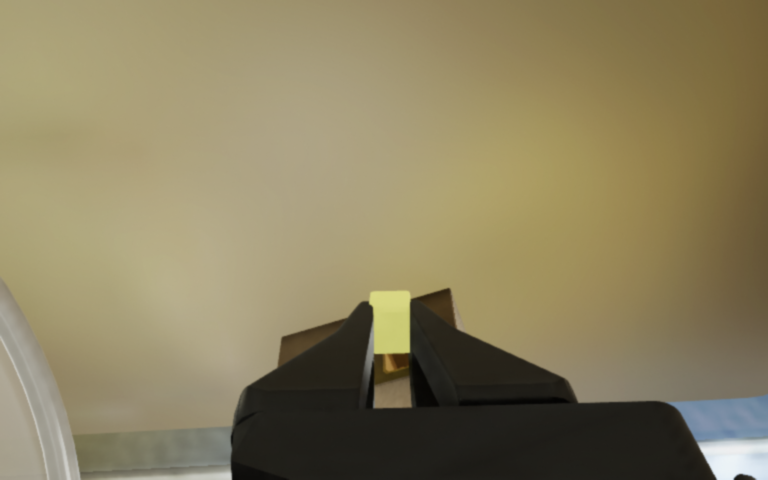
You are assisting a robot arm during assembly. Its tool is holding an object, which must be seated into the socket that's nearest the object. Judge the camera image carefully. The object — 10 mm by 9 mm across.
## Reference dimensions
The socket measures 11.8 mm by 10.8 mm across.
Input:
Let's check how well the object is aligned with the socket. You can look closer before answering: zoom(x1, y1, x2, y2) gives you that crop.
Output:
zoom(300, 270, 470, 440)
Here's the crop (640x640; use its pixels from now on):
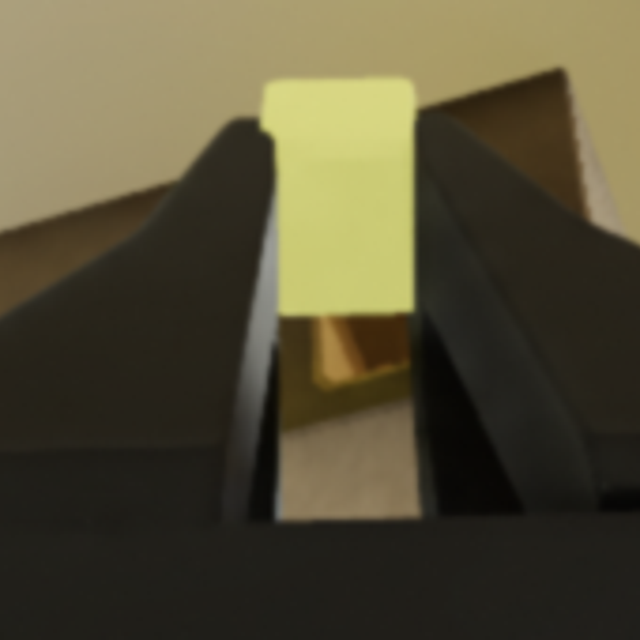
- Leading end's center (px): (346, 281)
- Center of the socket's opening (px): (401, 312)
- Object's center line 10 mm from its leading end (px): (339, 159)
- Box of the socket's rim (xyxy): [320, 242, 487, 385]
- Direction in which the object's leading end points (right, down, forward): [0.05, 0.87, 0.49]
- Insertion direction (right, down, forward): [0.33, 0.81, 0.49]
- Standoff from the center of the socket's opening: 7.0 mm
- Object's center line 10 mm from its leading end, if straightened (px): (297, 168)
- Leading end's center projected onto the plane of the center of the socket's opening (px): (379, 358)
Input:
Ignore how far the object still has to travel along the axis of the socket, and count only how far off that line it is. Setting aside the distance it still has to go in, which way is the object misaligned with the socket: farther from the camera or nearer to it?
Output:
Nearer
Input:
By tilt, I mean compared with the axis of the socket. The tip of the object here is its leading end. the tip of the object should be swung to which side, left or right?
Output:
right
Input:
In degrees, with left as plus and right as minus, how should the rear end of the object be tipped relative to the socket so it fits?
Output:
+16°
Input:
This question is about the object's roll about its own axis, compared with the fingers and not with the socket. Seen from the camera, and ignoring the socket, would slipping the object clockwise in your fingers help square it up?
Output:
No
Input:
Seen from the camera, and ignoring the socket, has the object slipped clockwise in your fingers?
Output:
Yes
